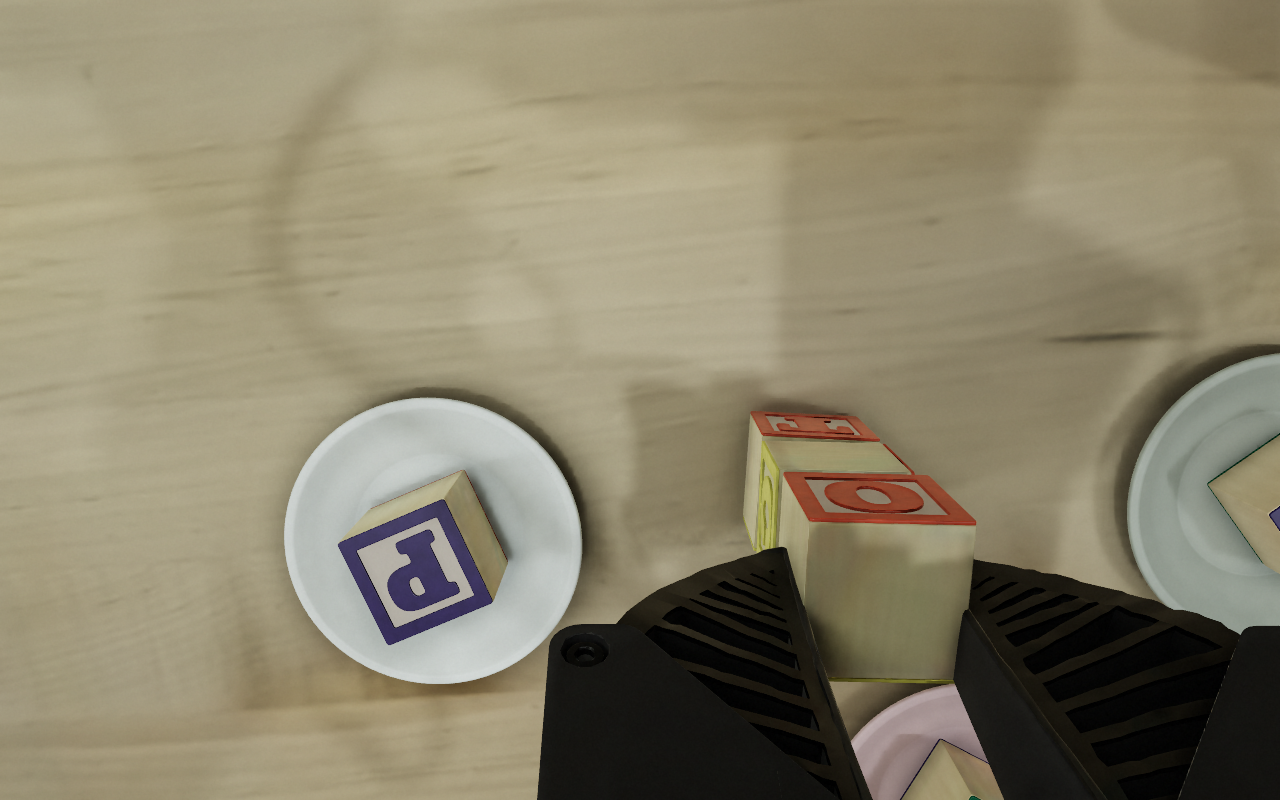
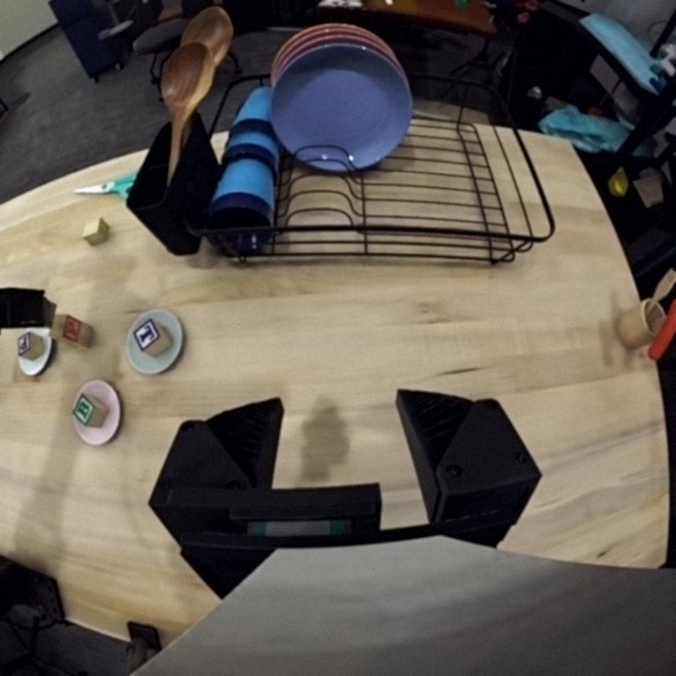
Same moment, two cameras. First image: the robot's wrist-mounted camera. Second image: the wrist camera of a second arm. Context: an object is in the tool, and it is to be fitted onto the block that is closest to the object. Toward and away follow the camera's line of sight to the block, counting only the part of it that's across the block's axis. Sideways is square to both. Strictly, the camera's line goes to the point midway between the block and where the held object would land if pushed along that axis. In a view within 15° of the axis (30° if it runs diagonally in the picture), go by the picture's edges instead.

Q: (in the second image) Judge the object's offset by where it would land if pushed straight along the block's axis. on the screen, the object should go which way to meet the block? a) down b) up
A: a
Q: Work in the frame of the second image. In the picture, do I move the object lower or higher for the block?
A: Move it lower in the picture.
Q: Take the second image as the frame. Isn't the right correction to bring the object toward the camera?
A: Yes
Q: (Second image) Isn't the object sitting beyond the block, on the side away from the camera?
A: Yes
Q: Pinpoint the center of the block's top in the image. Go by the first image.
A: [842, 534]
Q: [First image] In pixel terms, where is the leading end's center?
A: [850, 545]
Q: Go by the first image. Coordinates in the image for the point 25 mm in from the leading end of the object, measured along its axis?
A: [881, 593]
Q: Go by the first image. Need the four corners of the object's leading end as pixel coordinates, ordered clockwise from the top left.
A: [782, 471], [928, 474], [915, 616], [774, 614]
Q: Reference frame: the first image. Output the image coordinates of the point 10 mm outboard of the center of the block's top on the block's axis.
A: [851, 549]
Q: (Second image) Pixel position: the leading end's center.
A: [47, 316]
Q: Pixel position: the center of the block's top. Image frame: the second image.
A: [57, 324]
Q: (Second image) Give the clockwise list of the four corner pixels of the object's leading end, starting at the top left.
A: [43, 305], [57, 304], [52, 329], [37, 328]
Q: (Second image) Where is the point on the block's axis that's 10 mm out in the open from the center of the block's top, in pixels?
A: [52, 322]
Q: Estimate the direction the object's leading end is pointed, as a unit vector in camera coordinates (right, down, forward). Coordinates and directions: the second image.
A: [-0.01, 0.26, 0.97]
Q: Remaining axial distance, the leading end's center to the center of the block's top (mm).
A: 19.1 mm
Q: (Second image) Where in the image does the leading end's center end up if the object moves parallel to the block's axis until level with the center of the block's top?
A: [57, 322]
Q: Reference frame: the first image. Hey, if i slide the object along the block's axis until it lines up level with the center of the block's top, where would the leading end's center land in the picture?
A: [833, 517]
